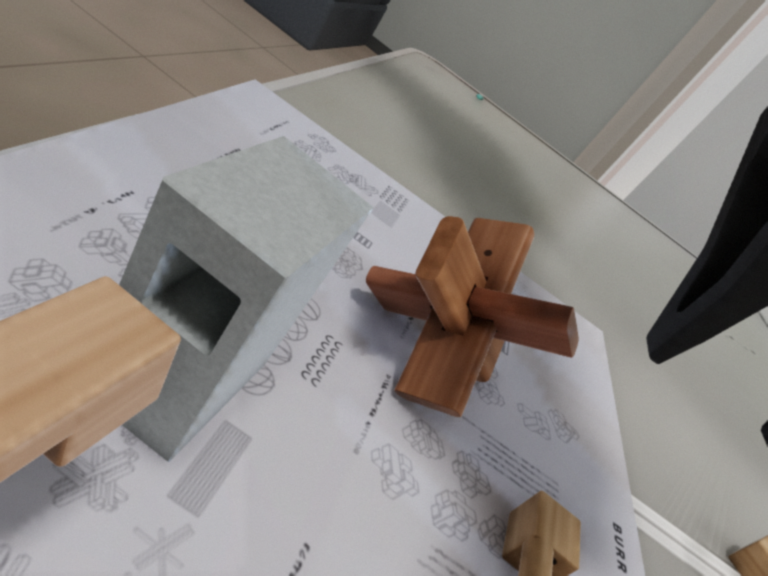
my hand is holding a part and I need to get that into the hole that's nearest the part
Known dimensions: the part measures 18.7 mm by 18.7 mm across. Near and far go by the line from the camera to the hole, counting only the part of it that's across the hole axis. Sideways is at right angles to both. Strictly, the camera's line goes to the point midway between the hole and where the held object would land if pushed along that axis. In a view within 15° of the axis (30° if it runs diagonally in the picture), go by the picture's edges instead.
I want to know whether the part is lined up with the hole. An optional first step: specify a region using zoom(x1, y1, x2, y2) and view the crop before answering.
zoom(0, 140, 380, 520)
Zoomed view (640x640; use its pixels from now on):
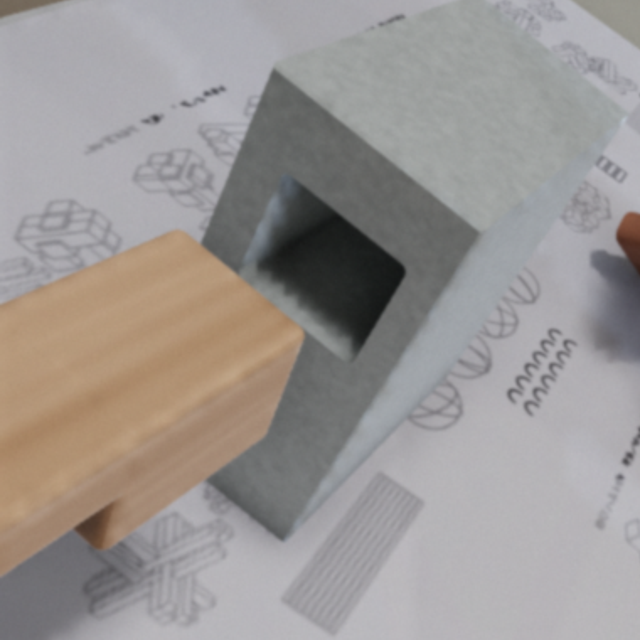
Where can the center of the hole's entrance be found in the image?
(318, 272)
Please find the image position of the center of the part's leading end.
(226, 333)
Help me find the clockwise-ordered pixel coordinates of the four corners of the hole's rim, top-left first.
(283, 170), (408, 269), (350, 366), (236, 275)
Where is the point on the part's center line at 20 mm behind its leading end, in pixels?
(56, 430)
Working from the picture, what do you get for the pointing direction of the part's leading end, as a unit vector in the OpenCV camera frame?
[0.41, -0.38, 0.83]
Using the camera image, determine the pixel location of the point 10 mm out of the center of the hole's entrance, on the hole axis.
(267, 306)
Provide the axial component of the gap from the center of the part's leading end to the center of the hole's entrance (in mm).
21 mm
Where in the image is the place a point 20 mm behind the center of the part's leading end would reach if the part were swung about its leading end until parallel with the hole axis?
(71, 437)
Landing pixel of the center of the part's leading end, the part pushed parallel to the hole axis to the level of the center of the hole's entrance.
(342, 256)
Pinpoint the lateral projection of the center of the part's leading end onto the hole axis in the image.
(202, 350)
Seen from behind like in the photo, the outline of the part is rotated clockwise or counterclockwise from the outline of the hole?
counterclockwise
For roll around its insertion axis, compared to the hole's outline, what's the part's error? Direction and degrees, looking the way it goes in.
Counterclockwise 4.2°
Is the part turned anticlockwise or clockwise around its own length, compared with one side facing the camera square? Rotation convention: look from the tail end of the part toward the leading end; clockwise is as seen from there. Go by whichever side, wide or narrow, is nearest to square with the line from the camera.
Anticlockwise
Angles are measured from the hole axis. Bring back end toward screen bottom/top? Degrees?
Toward screen bottom, 3.6°
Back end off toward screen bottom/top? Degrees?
Toward screen top, 3.6°
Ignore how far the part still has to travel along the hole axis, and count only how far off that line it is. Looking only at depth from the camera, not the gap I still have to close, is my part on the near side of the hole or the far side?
It's on the near side.
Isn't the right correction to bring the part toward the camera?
No
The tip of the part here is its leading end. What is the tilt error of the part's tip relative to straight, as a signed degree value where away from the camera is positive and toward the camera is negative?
-3.7°
